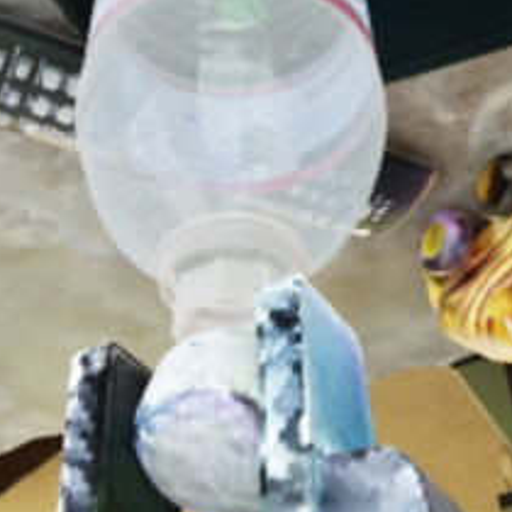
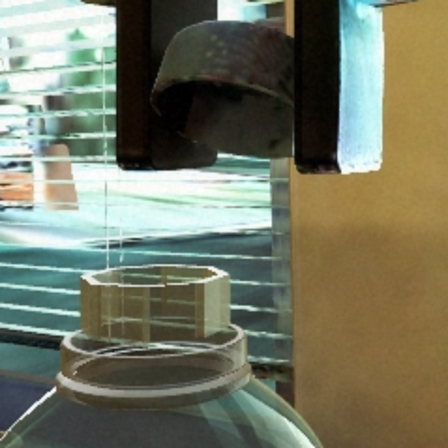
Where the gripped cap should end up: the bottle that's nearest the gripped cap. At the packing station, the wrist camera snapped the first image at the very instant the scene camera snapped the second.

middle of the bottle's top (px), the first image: (233, 330)
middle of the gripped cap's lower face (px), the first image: (238, 406)
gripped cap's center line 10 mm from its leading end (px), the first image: (223, 449)
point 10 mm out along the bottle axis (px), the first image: (233, 380)
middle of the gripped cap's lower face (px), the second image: (235, 121)
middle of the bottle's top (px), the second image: (155, 274)
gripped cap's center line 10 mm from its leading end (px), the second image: (249, 66)
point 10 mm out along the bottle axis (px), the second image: (155, 206)
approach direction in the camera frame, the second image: [0.00, 1.00, 0.00]
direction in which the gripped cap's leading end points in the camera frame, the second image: [-0.17, 0.89, -0.42]
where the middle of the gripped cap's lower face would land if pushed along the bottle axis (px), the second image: (236, 266)
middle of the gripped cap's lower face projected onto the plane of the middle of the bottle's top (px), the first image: (237, 283)

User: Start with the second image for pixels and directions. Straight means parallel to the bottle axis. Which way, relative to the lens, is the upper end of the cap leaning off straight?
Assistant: Away from the lens

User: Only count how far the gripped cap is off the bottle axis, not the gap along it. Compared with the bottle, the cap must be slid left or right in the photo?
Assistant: Left

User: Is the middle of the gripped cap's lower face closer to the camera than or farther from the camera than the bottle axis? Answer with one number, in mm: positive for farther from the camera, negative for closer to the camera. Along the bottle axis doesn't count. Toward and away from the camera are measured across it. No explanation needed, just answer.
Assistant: 6

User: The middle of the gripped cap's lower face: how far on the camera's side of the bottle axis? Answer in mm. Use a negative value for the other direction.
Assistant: -6

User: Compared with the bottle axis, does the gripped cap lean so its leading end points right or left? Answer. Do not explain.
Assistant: left
